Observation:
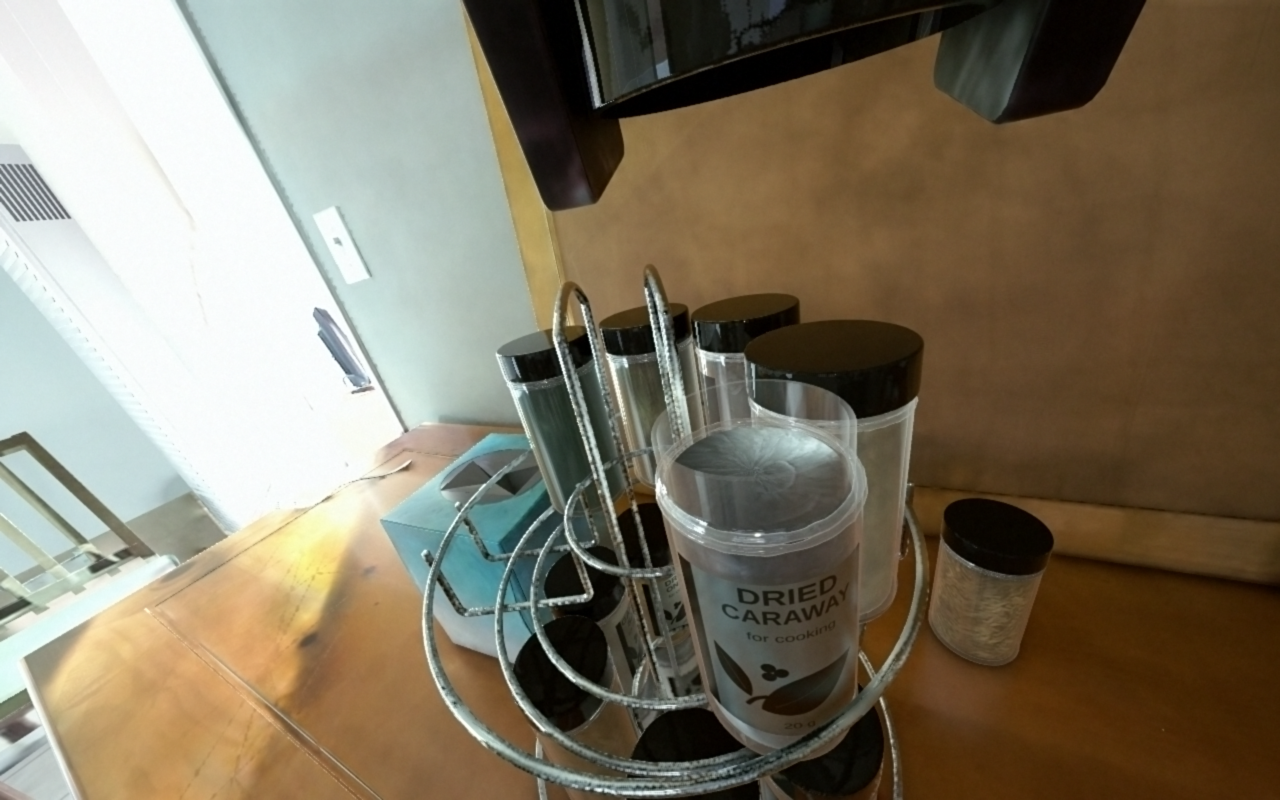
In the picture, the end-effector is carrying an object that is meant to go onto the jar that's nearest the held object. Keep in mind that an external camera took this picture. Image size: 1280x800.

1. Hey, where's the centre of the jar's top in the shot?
[745, 418]
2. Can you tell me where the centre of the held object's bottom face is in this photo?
[764, 75]
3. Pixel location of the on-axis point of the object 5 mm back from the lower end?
[762, 21]
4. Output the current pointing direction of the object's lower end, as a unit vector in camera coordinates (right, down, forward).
[0.20, 0.82, 0.53]
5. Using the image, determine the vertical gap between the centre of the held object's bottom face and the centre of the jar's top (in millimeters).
53
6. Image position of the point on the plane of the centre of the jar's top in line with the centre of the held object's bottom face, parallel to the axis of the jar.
[784, 442]
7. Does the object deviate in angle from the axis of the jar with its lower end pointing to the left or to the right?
Left
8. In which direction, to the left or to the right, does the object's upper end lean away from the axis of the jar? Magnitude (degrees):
2 degrees right
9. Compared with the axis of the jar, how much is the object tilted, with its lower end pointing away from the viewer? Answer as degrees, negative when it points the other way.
8
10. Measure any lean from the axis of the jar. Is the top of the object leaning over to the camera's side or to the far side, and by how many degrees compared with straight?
To the camera's side, 8 degrees.
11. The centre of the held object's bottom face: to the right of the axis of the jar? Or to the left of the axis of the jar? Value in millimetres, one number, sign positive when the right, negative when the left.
7
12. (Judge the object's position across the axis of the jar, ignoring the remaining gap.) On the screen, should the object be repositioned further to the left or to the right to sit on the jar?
It should be repositioned further to the left.
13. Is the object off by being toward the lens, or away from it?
Toward the lens, 9 mm.
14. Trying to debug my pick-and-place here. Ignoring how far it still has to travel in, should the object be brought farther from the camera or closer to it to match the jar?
Farther
